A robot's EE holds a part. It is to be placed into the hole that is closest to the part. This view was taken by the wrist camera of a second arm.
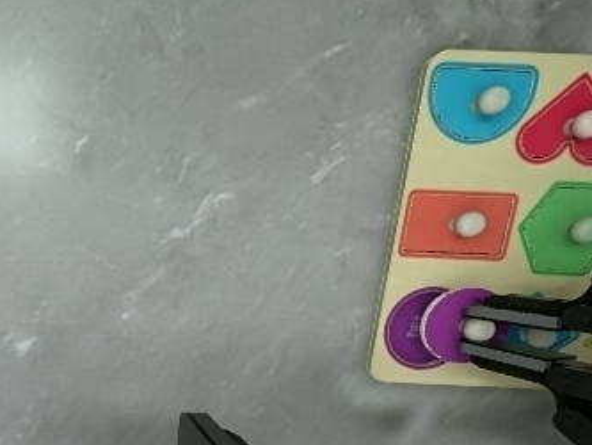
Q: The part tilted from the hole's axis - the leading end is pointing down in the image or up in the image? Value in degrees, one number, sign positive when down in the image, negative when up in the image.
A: -2

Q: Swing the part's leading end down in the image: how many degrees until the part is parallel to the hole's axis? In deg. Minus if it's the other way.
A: +2

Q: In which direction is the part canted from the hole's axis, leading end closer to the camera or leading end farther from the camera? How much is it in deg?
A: 6° farther

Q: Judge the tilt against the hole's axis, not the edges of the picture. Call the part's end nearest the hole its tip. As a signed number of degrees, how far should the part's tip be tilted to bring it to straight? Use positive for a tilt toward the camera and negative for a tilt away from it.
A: +6°

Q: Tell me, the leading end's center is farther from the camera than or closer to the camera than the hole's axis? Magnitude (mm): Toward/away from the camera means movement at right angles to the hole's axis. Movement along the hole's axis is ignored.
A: 9 mm farther
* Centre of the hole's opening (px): (427, 328)
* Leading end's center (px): (462, 324)
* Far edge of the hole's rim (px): (463, 337)
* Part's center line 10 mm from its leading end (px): (477, 328)
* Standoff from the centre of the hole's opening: 10 mm
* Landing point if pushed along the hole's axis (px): (446, 321)
